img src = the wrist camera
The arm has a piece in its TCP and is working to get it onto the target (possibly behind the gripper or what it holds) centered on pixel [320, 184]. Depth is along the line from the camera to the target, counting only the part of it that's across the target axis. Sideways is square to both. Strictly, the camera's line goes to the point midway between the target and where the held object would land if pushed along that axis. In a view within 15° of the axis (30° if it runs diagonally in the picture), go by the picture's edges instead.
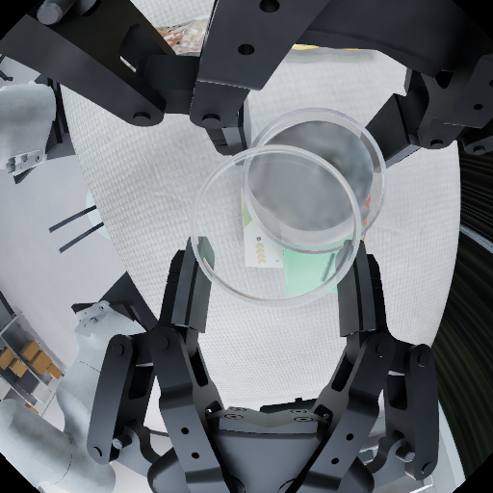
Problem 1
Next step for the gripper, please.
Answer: Tilt the piece's back end 3° away from the camera, pivoting on its leading end. Shift the piece 22.9 mm right and 7.0 mm toward the camera. Then guide it straight on.

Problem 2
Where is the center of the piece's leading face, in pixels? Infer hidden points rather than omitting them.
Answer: (276, 231)

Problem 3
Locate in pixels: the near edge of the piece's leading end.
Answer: (232, 156)

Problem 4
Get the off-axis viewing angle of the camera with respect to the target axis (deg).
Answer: 16°

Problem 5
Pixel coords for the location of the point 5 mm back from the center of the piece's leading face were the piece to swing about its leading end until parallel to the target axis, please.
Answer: (276, 237)

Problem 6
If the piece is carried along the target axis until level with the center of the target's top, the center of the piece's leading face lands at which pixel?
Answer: (275, 227)

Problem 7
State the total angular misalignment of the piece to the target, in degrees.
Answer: 3°
